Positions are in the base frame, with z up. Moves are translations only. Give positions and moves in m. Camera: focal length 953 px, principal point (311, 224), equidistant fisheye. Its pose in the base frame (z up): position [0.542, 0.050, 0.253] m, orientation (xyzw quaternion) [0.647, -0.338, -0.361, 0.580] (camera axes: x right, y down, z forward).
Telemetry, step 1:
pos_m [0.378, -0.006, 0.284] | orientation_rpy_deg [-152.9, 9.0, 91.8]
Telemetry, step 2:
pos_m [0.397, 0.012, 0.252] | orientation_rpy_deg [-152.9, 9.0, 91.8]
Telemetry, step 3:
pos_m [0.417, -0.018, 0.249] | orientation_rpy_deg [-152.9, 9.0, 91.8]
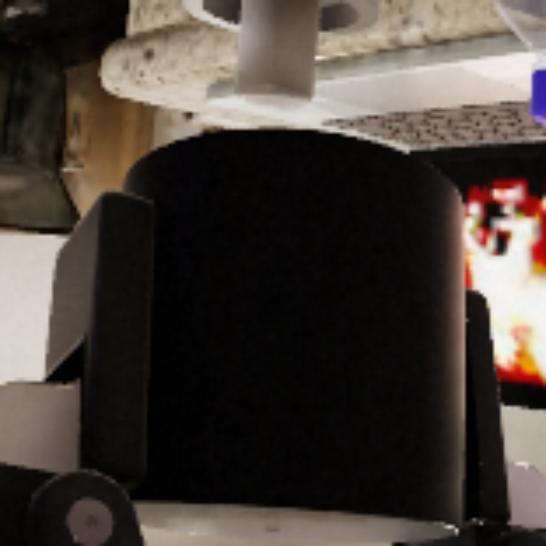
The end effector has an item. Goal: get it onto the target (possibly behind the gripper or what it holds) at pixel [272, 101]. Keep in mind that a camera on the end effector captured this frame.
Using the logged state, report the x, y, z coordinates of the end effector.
[0.417, -0.018, 0.249]
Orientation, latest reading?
[-152.9, 9.0, 91.8]
